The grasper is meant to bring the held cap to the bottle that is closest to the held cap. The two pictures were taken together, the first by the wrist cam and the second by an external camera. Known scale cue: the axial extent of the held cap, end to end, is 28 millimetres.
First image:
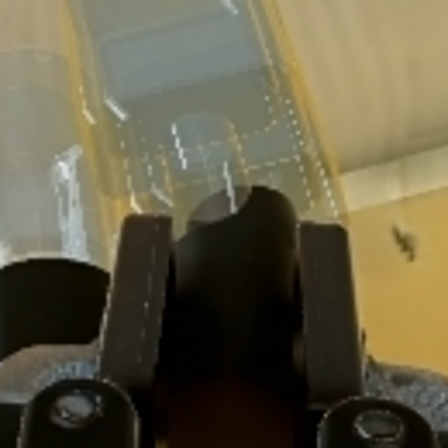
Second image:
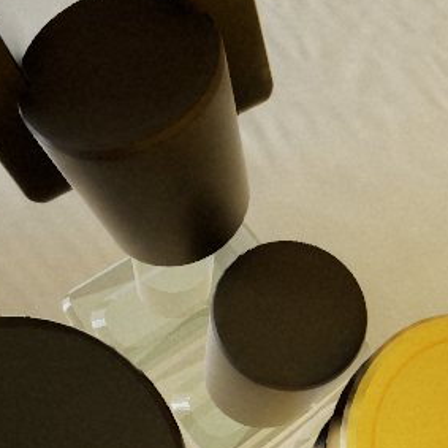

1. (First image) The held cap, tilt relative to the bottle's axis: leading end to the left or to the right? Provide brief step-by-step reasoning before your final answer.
Leading end at [233, 271]
20 mm back along its center line: [230, 383]
If it were straight, that would be at [260, 382]
The difference has a component of 29.9 px to the left
At about 7.65 px/mm, that's 29.9 / 7.65 = 3.9 mm
Its tail end leans asin(3.9 / 20) = 11° that way, so its leading end points to the right
Final answer: Right
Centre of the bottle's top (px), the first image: [210, 190]
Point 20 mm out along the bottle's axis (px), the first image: [234, 286]
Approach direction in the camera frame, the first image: [-0.08, -0.50, 0.86]
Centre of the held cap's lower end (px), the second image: [173, 194]
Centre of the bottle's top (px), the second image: [172, 254]
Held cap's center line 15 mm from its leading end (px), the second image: [146, 132]
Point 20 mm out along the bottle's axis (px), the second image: [170, 182]
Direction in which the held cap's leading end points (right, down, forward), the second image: [0.18, 0.37, 0.91]
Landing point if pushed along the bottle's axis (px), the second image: [175, 253]
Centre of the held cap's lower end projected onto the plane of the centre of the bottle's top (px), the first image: [212, 191]
